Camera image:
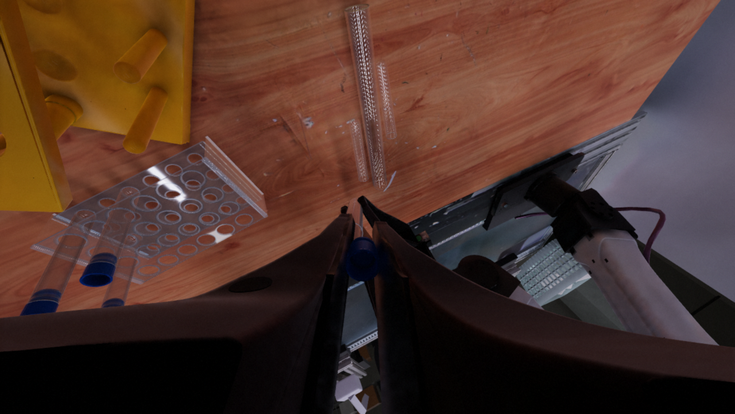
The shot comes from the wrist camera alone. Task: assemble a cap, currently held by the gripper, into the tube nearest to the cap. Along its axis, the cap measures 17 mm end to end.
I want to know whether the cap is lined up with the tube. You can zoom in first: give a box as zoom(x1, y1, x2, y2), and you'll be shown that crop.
zoom(330, 190, 430, 290)
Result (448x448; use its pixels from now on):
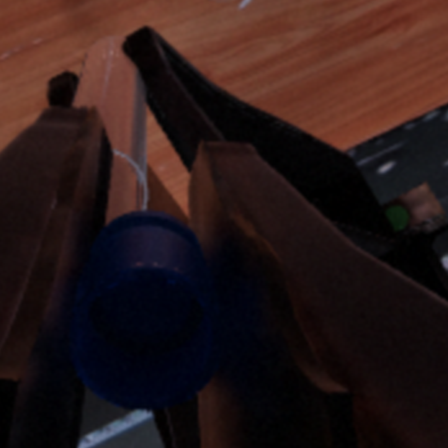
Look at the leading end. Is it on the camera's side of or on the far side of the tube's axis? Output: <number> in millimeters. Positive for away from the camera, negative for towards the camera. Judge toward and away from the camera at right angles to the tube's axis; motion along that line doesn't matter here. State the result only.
-3.0
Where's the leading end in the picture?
x=146, y=257
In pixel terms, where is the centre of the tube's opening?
x=97, y=194
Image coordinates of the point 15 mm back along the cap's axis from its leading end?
x=146, y=331
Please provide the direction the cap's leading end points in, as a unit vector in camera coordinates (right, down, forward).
[-0.02, -0.24, 0.97]
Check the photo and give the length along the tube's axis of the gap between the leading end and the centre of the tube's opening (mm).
25.4 mm
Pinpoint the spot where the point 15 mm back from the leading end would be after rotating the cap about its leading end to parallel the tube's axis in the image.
x=146, y=328
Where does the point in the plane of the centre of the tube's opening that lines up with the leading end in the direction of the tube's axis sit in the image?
x=146, y=174
